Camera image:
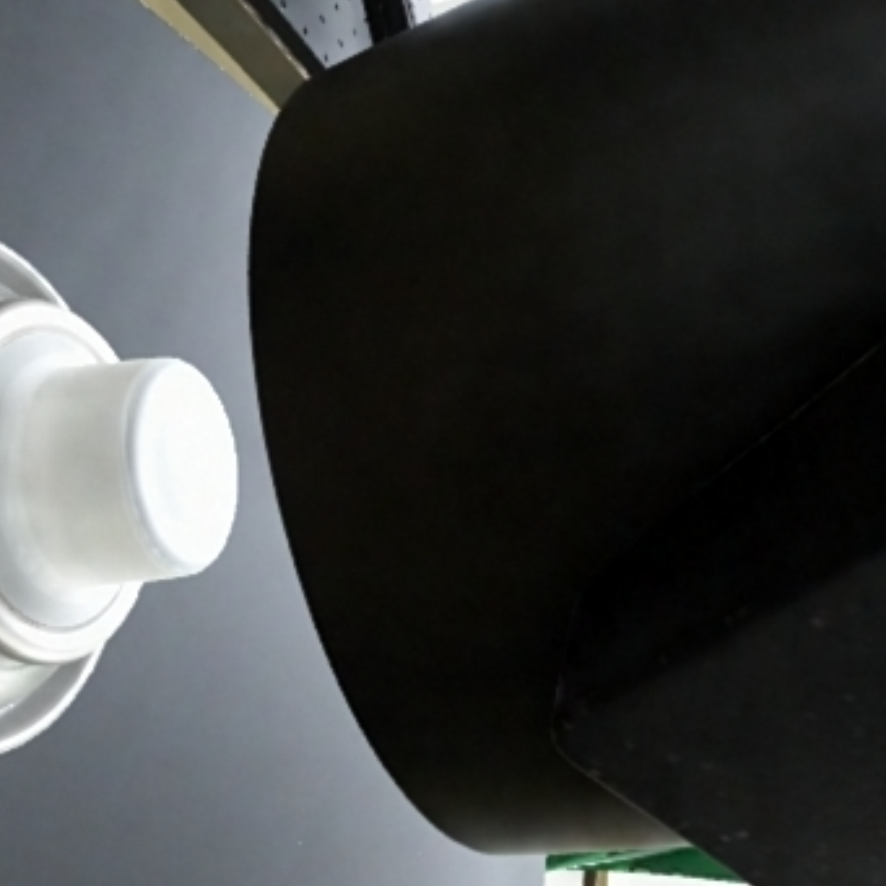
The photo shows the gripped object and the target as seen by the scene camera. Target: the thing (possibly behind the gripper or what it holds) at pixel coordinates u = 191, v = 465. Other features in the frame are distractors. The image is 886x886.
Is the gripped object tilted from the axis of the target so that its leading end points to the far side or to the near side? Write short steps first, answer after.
If it were straight, the gripped object would be seen about 78° from end-on
It's seen about 68° from end-on
Its back end leans 78 - 68 = 10° to the near side, so its leading end points to the far side
=> far side
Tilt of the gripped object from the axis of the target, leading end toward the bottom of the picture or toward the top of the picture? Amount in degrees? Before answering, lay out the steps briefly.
Leading end at [490, 444]
20 mm back along its center line: [784, 367]
If it were straight, that would be at [792, 410]
The difference has a component of 43.1 px toward the top of the picture
At about 17.09 px/mm, that's 43.1 / 17.09 = 2.5 mm
Its back end leans asin(2.5 / 20) = 7° that way, so its leading end points toward the bottom of the picture
=> down, 7°
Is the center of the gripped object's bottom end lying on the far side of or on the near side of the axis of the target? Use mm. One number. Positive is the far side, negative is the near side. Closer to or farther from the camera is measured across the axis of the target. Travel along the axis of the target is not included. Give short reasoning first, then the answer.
Leading end at [490, 444], target at [191, 465]
Gap along the axis ≈ 25.3 mm
Pushed straight on, it lands at [162, 479]
Its miss has a component of 30.2 px to the near side
Scale that way ≈ 6.46 px/mm
Offset = 30.2 / 6.46 = 4.7 mm
=> -4.7
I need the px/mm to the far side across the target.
6.1
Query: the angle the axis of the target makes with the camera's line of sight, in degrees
61°
